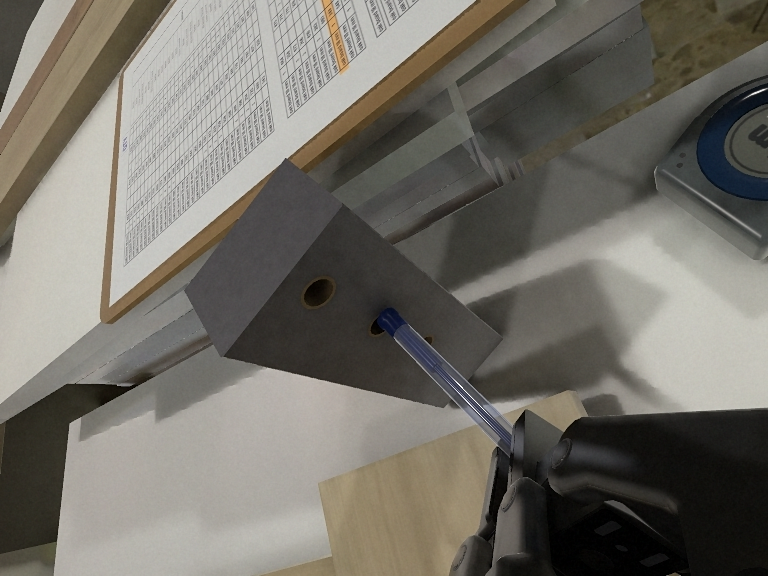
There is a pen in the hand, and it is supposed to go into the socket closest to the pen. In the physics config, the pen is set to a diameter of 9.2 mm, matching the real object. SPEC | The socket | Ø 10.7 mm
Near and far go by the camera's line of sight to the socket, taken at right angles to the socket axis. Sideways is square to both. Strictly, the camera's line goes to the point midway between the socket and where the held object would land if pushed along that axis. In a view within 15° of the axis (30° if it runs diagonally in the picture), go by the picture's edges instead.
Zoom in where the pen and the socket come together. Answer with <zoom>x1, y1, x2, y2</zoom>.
<zoom>350, 270, 450, 370</zoom>
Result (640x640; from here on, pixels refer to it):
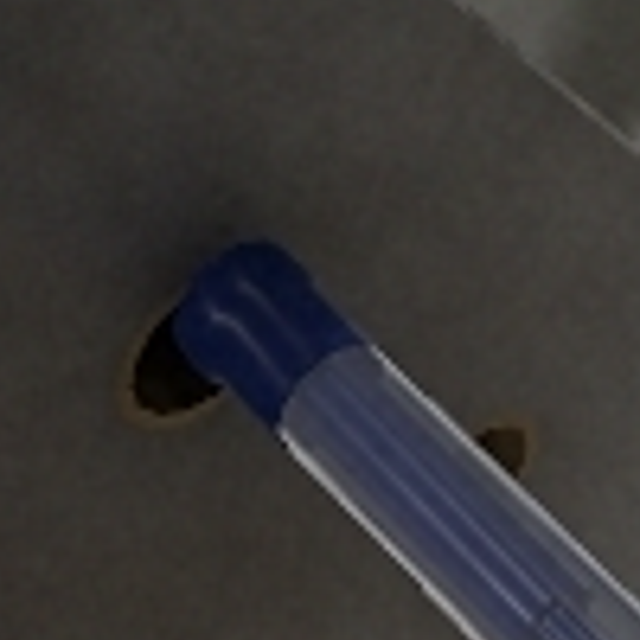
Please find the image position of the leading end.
(232, 297)
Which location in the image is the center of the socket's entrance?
(201, 347)
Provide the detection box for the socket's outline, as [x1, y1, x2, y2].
[132, 277, 268, 415]
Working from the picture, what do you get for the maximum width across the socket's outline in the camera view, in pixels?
171
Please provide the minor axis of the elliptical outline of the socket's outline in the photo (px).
92
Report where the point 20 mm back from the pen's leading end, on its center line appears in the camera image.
(439, 505)
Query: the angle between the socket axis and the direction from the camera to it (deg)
56.9
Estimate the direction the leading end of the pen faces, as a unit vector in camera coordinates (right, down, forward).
[-0.58, -0.55, 0.60]
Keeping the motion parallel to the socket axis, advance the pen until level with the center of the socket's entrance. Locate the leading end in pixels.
(220, 286)
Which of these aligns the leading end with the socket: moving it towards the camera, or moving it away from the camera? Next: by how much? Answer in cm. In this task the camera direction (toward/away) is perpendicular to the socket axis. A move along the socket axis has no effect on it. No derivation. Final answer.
0.33 cm away
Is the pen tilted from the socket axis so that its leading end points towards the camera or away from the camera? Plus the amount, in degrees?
0.6° away
